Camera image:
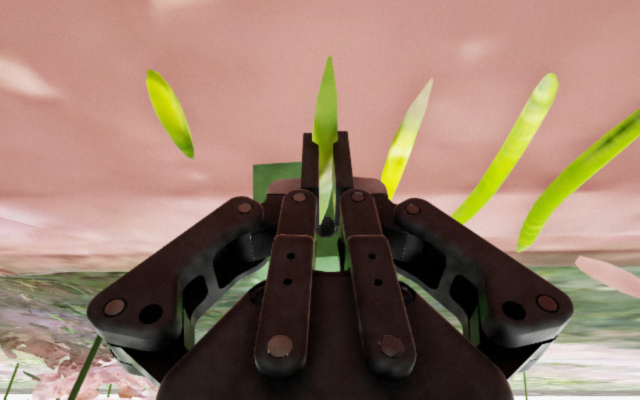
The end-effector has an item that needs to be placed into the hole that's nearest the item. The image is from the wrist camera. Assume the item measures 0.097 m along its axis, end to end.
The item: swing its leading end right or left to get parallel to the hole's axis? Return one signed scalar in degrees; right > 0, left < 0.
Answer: 1
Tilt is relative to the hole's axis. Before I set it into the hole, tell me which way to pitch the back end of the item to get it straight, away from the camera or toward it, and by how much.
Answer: Toward the camera by 12°
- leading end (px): (319,224)
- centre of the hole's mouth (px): (325,226)
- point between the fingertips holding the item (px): (324,153)
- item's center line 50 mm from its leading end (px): (323,155)
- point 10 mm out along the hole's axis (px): (325,218)
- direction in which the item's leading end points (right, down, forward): [-0.03, 0.65, 0.76]
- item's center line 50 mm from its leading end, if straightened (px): (320,173)
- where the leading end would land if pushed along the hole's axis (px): (319,226)
